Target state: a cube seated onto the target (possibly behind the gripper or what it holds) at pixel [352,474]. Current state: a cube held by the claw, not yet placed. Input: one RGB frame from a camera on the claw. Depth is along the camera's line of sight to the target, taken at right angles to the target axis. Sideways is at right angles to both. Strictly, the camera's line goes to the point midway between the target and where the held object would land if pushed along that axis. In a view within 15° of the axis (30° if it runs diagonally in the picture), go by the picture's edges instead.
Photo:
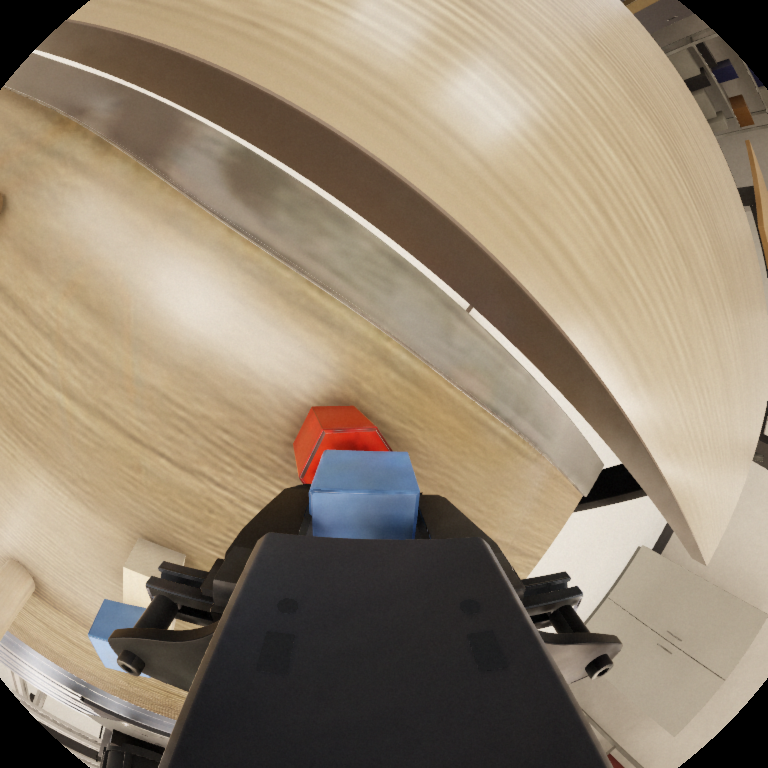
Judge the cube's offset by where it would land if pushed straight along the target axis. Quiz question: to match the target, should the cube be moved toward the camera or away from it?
Away from it
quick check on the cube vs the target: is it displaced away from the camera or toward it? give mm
toward the camera, 1 mm
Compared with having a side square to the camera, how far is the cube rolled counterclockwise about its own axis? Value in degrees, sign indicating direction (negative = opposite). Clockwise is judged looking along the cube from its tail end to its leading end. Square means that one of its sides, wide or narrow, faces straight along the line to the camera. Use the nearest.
-1
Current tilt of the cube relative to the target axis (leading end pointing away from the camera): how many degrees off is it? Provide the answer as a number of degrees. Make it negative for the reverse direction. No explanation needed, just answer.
+6
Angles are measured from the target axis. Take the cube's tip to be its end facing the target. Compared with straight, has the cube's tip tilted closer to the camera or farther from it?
Farther from the camera.
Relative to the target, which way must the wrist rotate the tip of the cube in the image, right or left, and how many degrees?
Left, 13 degrees
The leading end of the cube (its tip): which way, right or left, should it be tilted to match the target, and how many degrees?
Left, 13°
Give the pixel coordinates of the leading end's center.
(364, 490)
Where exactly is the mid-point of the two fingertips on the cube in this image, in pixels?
(363, 523)
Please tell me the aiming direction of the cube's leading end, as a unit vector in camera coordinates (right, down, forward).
[-0.05, -0.15, 0.99]
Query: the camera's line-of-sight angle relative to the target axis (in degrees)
27
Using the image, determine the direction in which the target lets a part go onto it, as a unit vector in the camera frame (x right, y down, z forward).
[-0.31, -0.15, 0.94]
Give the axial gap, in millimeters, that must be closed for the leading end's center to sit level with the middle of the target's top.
18 mm
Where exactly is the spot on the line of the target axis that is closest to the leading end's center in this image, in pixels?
(363, 494)
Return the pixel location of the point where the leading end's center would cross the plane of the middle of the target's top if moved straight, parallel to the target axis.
(352, 470)
